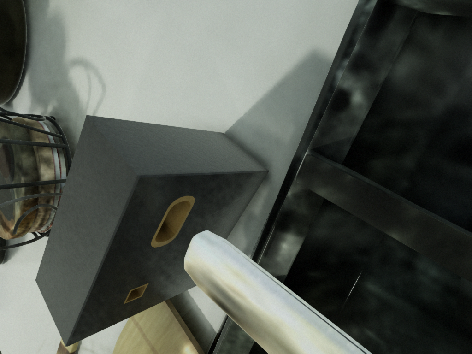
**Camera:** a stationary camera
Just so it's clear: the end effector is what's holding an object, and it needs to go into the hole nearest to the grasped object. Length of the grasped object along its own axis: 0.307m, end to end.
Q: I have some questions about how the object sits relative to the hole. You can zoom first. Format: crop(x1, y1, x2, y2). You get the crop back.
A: crop(110, 124, 340, 354)
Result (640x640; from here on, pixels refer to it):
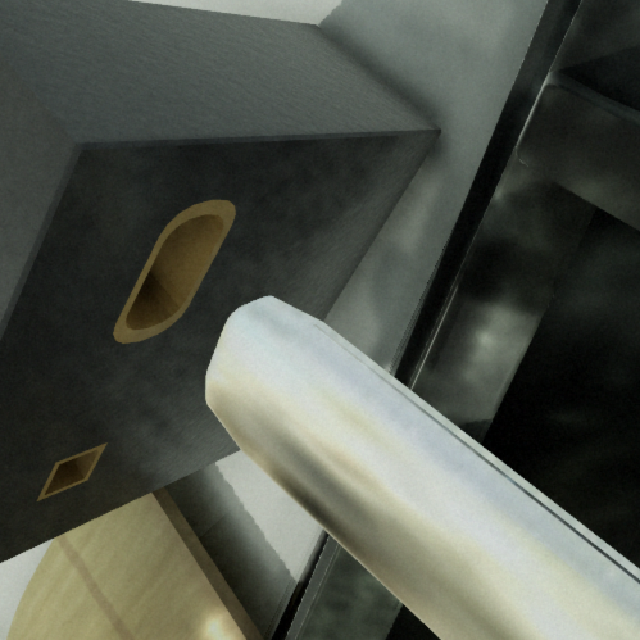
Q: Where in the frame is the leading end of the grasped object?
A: (230, 342)
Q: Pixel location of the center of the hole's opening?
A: (175, 273)
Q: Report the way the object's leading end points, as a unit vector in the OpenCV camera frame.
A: [-0.75, -0.47, 0.46]
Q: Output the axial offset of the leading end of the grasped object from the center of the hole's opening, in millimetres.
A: 12.9 mm
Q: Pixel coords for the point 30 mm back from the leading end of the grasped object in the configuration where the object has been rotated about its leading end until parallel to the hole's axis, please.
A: (388, 532)
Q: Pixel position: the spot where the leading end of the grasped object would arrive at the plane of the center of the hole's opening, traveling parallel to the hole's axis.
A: (174, 274)
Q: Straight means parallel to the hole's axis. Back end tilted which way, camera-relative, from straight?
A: Toward the camera.
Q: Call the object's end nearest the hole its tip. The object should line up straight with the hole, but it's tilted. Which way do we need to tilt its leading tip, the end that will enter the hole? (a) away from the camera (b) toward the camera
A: b
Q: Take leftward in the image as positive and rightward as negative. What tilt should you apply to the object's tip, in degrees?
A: -9°
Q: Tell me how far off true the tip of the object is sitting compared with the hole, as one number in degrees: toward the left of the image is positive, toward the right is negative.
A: 9°
